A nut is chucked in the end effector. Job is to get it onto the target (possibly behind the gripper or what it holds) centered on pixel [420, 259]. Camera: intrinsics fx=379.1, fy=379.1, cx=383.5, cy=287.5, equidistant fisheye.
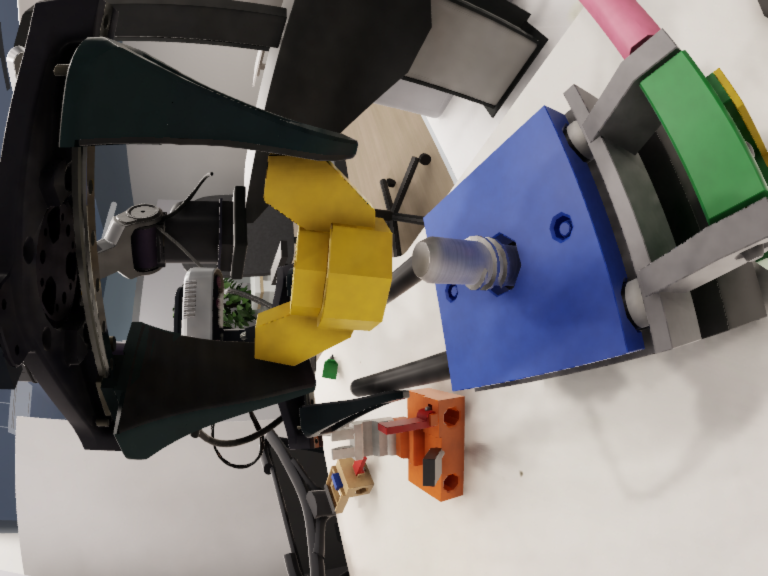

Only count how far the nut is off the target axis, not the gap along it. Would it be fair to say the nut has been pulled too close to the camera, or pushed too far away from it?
pushed
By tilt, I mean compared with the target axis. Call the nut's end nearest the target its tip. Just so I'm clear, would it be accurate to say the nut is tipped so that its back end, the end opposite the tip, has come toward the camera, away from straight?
No
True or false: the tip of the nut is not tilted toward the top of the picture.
True
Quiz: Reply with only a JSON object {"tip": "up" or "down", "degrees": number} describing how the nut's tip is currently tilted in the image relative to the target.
{"tip": "down", "degrees": 3}
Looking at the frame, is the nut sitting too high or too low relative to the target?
Too low
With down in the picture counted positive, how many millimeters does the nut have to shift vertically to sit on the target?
-5.9 mm
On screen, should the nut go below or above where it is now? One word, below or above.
above
